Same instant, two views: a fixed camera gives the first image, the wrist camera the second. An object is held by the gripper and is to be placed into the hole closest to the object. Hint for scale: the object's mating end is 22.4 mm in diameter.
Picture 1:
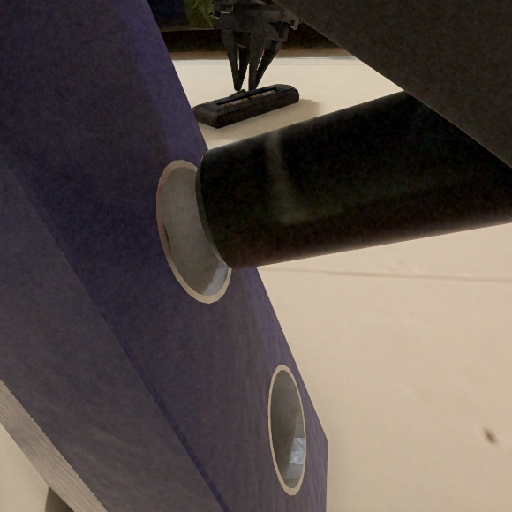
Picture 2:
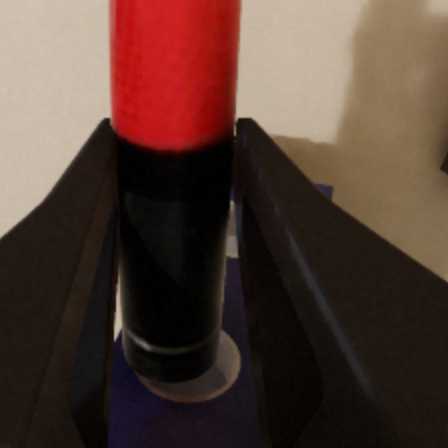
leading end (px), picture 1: (217, 212)
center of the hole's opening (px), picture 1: (200, 230)
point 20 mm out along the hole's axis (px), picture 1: (309, 202)
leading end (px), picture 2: (170, 351)
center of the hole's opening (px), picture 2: (186, 358)
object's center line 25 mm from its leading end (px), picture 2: (171, 280)
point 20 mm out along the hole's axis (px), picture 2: (193, 309)
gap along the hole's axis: 2.8 mm
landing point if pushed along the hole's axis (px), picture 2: (170, 357)
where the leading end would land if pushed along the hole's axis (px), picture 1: (204, 215)
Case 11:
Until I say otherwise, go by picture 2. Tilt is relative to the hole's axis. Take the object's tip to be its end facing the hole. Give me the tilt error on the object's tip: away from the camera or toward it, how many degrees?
Toward the camera, 4°
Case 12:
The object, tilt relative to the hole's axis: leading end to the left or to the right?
right
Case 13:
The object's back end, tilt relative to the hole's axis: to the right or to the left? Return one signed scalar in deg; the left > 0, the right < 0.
+4
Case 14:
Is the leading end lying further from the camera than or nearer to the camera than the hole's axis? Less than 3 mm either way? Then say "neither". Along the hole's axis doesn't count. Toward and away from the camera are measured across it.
neither
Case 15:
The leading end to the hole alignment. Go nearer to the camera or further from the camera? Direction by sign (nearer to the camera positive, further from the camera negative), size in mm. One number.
-0.4
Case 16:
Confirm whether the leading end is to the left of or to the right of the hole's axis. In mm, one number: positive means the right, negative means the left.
-3.9
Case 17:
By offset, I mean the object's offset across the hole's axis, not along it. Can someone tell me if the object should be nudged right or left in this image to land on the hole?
It should be nudged right.
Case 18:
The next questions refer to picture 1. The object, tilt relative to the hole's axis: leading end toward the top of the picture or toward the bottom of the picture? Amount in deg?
up, 2°
